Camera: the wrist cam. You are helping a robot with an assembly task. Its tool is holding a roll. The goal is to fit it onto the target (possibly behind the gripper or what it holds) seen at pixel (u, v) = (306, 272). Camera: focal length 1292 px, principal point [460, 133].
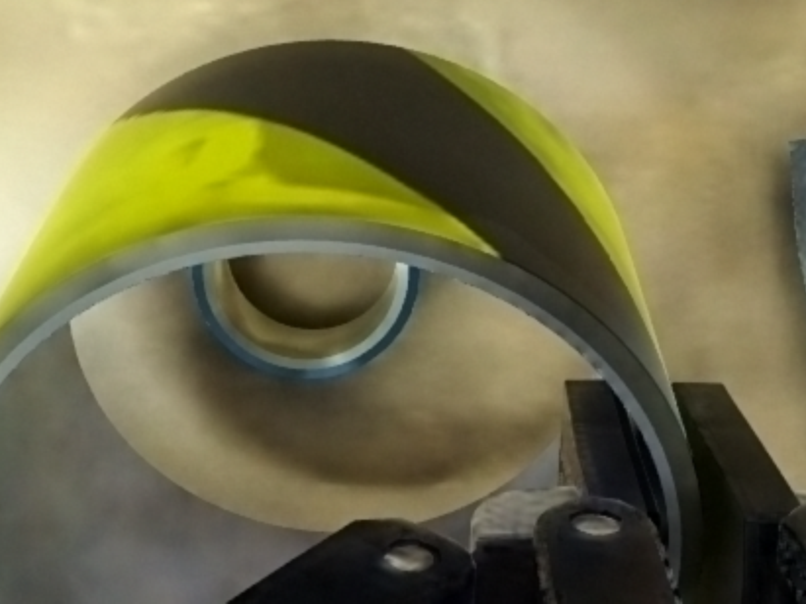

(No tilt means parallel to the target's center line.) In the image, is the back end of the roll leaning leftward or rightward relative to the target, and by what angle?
Rightward, 2°

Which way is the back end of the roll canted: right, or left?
It's canted right.

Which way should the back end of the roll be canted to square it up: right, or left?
It should be canted left.

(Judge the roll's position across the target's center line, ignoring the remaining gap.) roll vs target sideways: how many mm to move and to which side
6.3 mm, left

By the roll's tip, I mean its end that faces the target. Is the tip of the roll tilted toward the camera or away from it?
toward

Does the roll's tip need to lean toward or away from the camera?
It needs to lean away from the camera.

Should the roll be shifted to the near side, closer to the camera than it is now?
Yes
